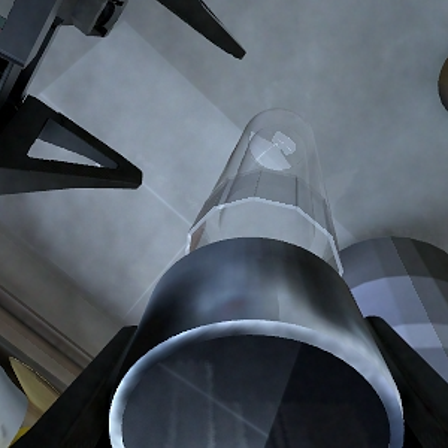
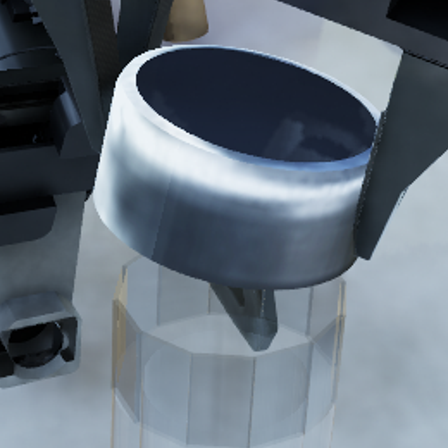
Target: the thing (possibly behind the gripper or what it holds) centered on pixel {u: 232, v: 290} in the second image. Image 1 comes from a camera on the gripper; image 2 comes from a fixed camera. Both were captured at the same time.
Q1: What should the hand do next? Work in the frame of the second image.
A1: Swing the held lid's tail end 9.5 deg left, pivoting on its leading end. Move the held lid 1.7 mm right and 4.0 mm to the far side. Then guide it straight on.
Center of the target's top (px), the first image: [259, 268]
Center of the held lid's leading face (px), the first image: [251, 332]
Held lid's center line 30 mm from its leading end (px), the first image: [253, 438]
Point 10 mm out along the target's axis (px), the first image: [256, 287]
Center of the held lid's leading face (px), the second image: [230, 213]
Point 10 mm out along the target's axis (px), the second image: [234, 256]
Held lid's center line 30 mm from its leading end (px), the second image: [258, 105]
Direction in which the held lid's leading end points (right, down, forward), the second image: [-0.27, 0.88, 0.38]
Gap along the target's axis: 24.9 mm
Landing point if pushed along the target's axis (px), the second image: [225, 298]
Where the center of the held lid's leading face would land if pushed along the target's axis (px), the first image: [259, 278]
